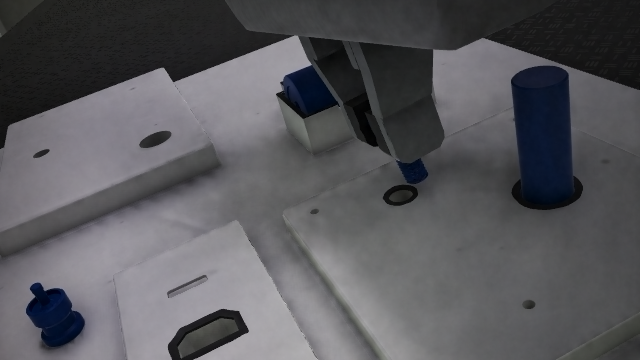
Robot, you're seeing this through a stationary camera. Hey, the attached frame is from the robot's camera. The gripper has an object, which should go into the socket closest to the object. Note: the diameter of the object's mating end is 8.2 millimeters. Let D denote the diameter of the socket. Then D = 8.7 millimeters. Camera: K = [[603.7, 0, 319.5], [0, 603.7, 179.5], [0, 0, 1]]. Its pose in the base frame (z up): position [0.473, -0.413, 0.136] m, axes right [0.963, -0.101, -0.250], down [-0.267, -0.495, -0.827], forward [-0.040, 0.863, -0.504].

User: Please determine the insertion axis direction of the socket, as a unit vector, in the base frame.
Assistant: [0.00, 0.00, -1.00]
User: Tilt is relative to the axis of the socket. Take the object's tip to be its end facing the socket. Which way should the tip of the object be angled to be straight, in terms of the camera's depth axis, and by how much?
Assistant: Away from the camera, 6°
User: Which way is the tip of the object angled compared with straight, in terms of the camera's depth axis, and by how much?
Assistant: Toward the camera, 6°
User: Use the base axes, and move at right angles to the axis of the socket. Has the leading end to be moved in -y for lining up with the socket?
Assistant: yes
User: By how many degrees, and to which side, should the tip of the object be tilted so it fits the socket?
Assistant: 14° to the left
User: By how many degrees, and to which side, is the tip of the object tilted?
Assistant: 14° to the right
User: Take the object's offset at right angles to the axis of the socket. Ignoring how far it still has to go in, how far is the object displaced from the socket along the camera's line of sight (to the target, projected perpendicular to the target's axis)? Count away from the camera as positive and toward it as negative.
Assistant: +2.8 mm
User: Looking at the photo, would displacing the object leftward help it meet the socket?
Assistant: Yes
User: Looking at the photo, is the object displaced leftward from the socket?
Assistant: No
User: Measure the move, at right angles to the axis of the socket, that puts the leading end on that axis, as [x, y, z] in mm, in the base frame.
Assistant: [-7.4, -2.0, 0.0]
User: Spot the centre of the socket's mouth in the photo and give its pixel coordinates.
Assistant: (400, 194)
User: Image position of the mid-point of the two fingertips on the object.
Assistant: (399, 146)
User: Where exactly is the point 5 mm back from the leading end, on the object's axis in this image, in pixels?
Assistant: (411, 166)
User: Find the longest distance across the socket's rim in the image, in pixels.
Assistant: 24 px
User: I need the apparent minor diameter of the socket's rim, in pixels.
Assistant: 13 px
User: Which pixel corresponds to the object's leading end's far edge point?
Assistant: (416, 173)
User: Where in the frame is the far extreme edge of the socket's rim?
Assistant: (399, 188)
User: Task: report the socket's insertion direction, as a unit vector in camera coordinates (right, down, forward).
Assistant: [0.25, 0.83, 0.50]
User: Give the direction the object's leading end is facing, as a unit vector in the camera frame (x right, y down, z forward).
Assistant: [0.47, 0.80, 0.37]
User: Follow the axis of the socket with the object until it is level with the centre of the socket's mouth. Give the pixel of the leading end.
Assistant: (419, 186)
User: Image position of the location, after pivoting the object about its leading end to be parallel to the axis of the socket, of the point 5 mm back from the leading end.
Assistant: (415, 166)
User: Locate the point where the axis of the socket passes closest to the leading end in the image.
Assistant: (398, 186)
